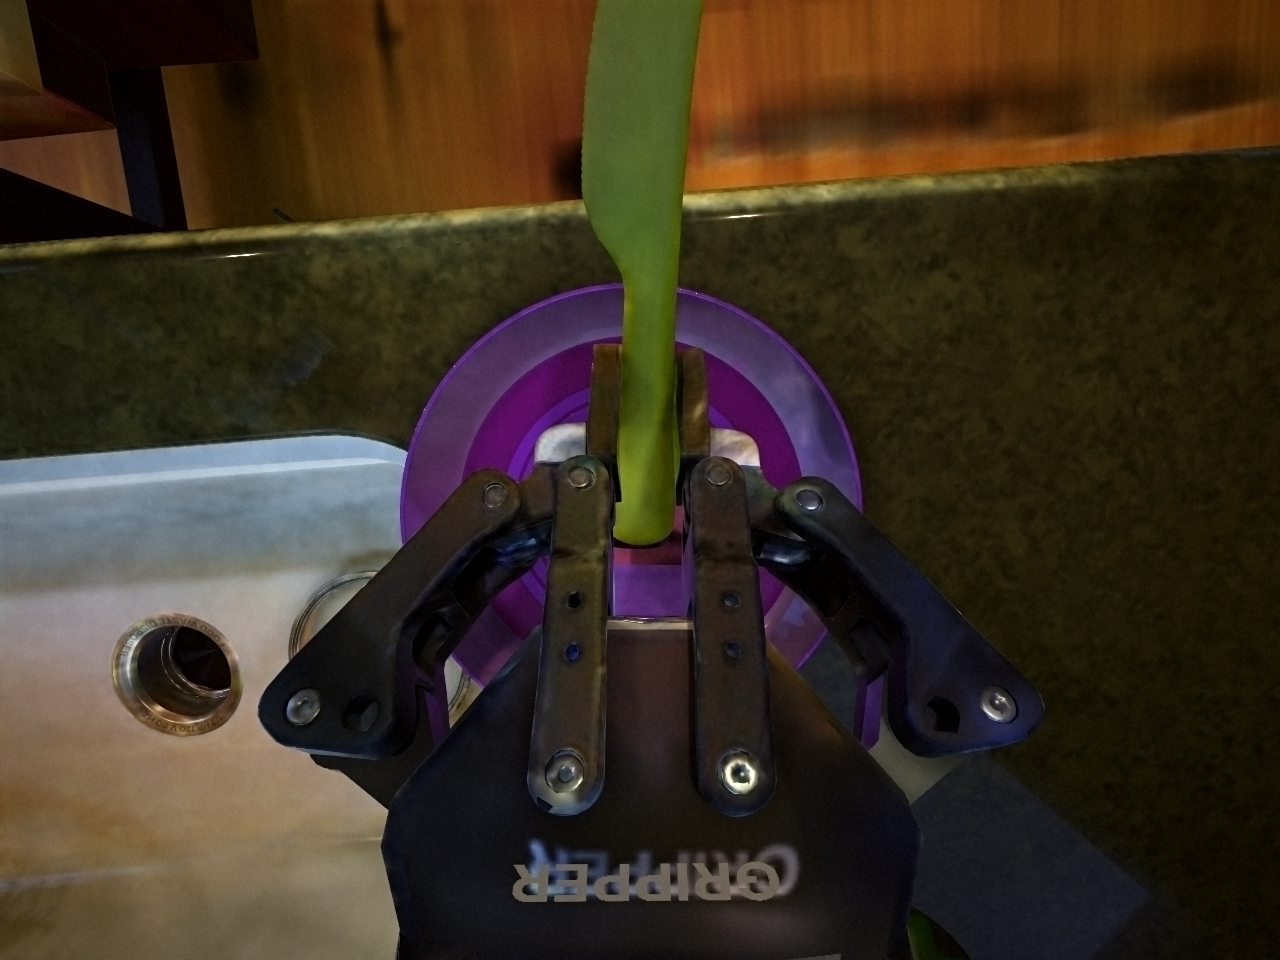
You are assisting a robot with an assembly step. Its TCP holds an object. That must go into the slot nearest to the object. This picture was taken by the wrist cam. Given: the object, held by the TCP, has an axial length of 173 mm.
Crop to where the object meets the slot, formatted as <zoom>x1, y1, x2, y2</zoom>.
<zoom>470, 290, 800, 620</zoom>
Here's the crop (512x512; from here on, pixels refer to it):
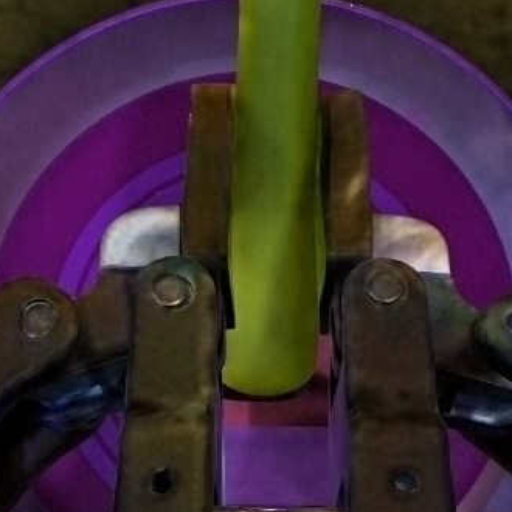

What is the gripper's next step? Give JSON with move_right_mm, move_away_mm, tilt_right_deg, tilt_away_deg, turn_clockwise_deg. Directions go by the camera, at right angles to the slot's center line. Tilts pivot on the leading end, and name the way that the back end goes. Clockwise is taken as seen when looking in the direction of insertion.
{"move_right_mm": -1.9, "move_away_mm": 2.8, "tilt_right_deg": -1, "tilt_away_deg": -1, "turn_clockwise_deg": 0}
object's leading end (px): (262, 391)
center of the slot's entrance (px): (254, 383)
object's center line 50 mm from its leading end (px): (272, 204)
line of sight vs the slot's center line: 44°
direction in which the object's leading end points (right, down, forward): [-0.04, 0.77, 0.63]
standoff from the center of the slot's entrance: 0 mm
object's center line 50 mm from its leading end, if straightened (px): (267, 206)
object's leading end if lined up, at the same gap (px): (254, 382)
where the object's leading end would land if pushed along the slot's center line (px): (262, 392)
